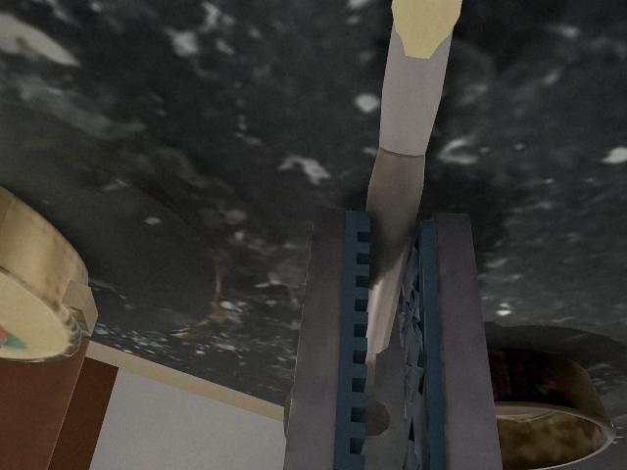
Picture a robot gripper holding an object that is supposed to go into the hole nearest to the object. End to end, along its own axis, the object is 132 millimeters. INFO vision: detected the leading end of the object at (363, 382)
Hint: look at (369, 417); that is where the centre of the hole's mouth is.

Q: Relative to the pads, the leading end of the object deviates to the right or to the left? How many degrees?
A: 0°
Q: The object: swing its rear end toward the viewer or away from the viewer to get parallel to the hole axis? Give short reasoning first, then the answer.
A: Leading end at (363, 382)
50 mm back along its center line: (382, 267)
If it were straight, that would be at (386, 284)
The difference has a component of 15.7 px away from the viewer
At about 4.44 px/mm, that's 15.7 / 4.44 = 3.5 mm
Its rear end leans asin(3.5 / 50) = 4° that way, so its leading end points toward the viewer
So: Toward
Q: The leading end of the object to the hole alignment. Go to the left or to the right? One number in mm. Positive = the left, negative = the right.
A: -4.1
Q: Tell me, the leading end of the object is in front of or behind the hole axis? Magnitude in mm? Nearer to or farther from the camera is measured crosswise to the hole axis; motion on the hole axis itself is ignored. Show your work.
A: Leading end at (363, 382), hole at (369, 417)
Gap along the axis ≈ 3.5 mm
Pushed straight in, it lands at (361, 386)
Its miss has a component of 26.3 px away from the viewer
Scale that way ≈ 3.7 px/mm
Offset = 26.3 / 3.7 = 7.1 mm
So: Behind, 7.1 mm
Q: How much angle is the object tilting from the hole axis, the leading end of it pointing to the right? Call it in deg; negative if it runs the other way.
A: 2
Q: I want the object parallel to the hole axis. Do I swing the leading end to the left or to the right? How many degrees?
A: Left, 2°
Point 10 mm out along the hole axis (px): (374, 404)
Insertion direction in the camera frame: [-0.02, 0.58, 0.81]
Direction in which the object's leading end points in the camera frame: [-0.01, 0.64, 0.76]
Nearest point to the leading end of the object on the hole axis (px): (371, 412)
